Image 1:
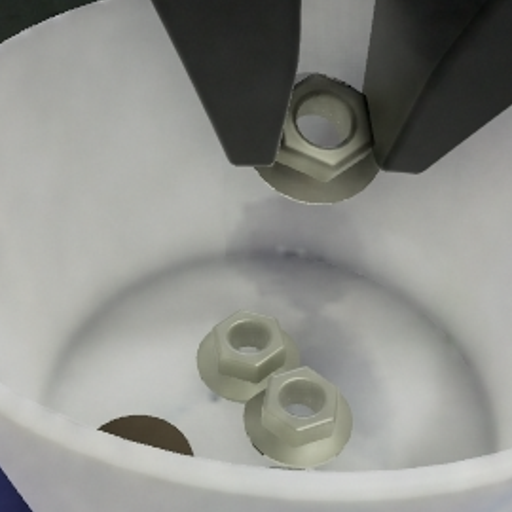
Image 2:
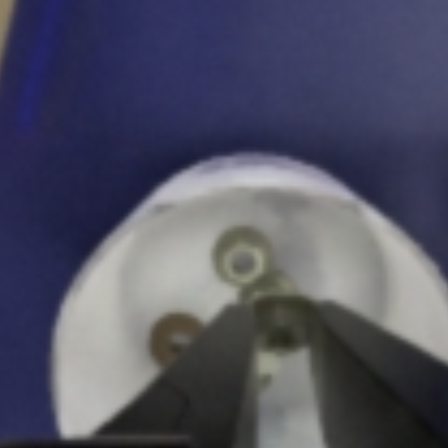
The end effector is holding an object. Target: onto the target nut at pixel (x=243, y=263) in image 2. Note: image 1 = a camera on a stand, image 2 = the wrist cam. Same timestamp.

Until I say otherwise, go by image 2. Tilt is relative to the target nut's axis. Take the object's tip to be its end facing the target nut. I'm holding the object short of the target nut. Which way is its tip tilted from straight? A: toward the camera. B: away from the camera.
A
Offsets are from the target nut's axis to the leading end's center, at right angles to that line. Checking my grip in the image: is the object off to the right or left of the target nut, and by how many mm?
Right, 5.9 mm
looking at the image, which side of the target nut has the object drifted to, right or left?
right
